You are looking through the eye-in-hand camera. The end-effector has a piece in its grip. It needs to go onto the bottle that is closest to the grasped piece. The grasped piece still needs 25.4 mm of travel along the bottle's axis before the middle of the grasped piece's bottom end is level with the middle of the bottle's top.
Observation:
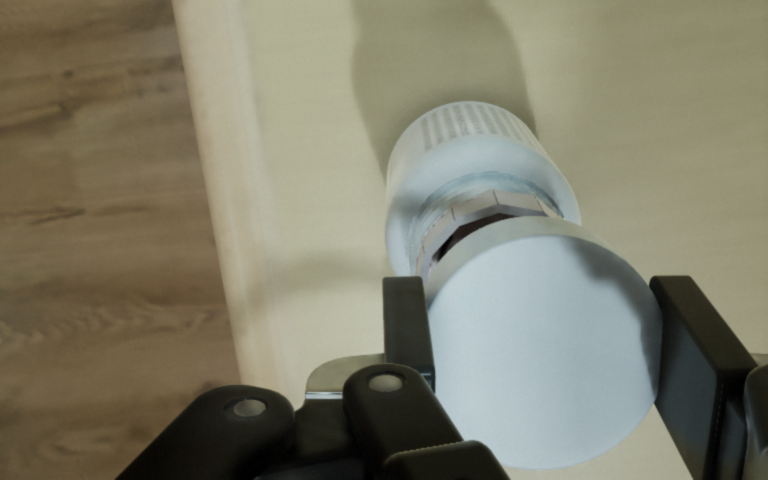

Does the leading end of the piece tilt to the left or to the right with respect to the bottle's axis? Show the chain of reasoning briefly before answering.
Leading end at [529, 327]
10 mm back along its center line: [537, 344]
If it were straight, that would be at [537, 350]
The difference has a component of 1.9 px to the right
At about 5.5 px/mm, that's 1.9 / 5.5 = 0.3 mm
Its tail end leans asin(0.3 / 10) = 2° that way, so its leading end points to the left
Answer: Left

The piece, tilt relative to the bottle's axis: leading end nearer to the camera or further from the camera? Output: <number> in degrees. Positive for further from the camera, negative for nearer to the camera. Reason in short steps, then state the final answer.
If it were straight, the piece would be seen about 25° from end-on
It's seen about 20° from end-on
Its tail end leans 25 - 20 = 5° nearer to the camera, so its leading end points further from the camera
Answer: 5

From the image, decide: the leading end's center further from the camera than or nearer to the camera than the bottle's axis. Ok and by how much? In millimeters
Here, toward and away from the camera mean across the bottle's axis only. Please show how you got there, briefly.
Leading end at [529, 327], bottle at [502, 286]
Gap along the axis ≈ 25.4 mm
Pushed straight on, it lands at [512, 280]
Its miss has a component of 2.6 px nearer to the camera
Scale that way ≈ 4.21 px/mm
Offset = 2.6 / 4.21 = 0.6 mm
Answer: 0.6 mm nearer
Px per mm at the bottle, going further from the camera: 4.2
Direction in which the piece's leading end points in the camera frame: [0.01, -0.21, 0.98]
